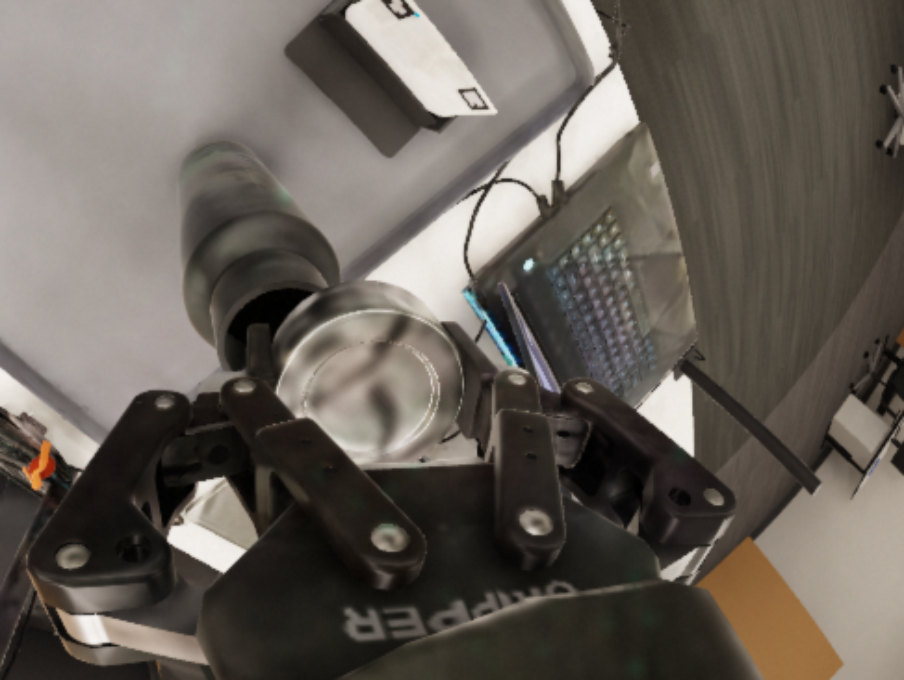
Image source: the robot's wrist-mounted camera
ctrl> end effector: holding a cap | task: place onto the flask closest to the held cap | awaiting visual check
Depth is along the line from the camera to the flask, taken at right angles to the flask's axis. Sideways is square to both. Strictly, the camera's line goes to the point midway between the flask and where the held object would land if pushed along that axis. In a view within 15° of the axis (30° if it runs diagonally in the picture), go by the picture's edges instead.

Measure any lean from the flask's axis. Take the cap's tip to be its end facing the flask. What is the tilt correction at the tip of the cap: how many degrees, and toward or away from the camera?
7.5° toward the camera
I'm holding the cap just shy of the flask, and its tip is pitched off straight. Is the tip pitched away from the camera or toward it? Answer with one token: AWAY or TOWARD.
AWAY
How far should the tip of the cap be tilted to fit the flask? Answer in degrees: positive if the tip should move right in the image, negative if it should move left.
-6.0°
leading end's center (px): [358, 364]
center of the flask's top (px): [284, 342]
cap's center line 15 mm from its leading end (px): [366, 389]
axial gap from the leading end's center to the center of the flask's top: 2.89 cm
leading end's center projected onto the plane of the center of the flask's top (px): [332, 321]
